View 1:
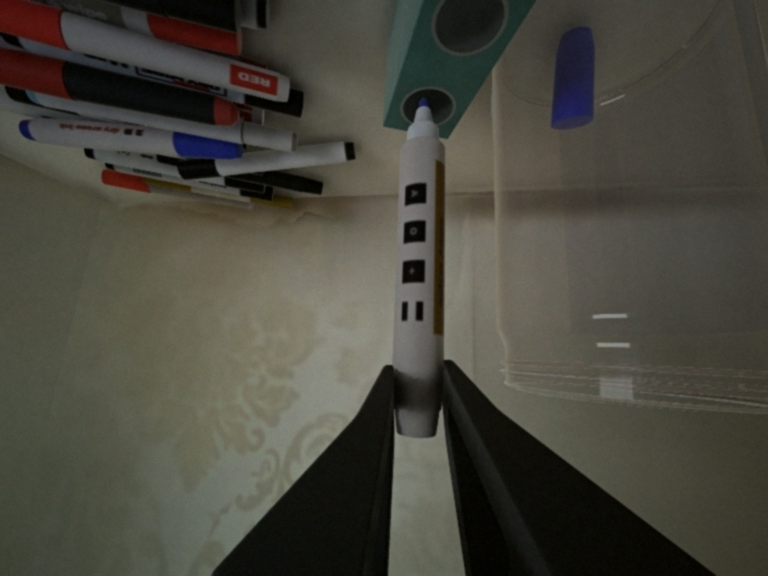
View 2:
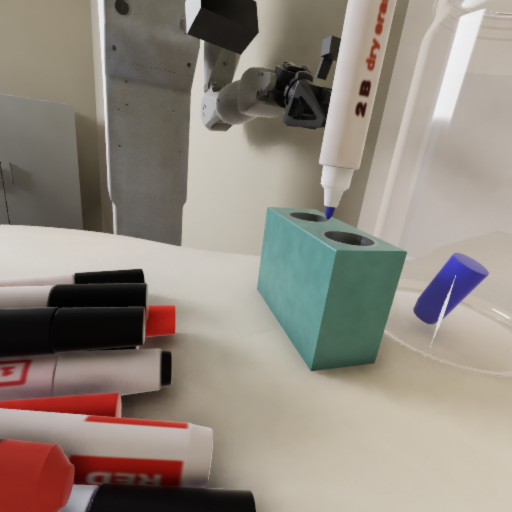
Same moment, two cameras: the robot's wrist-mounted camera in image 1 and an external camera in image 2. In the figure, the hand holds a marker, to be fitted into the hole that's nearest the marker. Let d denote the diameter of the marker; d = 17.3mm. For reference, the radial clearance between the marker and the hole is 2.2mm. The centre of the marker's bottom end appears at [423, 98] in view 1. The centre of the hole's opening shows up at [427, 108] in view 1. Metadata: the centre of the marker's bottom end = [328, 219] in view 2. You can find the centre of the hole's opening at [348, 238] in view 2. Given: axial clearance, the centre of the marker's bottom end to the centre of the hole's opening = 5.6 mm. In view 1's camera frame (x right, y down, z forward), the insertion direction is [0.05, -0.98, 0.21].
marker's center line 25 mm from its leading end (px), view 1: [422, 154]
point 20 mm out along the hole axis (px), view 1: [426, 149]
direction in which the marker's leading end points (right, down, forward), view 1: [0.04, -0.98, 0.21]
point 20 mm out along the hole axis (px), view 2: [359, 192]
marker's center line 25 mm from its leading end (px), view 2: [339, 162]
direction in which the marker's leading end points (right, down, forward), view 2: [-0.12, 0.94, 0.33]
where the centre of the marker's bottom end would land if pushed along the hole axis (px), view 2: [325, 230]
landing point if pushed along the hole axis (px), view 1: [424, 86]
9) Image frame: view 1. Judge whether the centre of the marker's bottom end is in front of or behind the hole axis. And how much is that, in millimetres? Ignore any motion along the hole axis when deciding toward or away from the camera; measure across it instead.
12.1 mm in front
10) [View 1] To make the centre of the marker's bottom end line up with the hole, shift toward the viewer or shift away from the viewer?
away
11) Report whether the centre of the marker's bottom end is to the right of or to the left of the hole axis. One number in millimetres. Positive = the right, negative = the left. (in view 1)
-1.7
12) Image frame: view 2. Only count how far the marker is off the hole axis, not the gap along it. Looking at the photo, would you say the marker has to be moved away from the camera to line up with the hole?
No
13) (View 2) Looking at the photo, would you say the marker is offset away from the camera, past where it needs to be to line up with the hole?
Yes
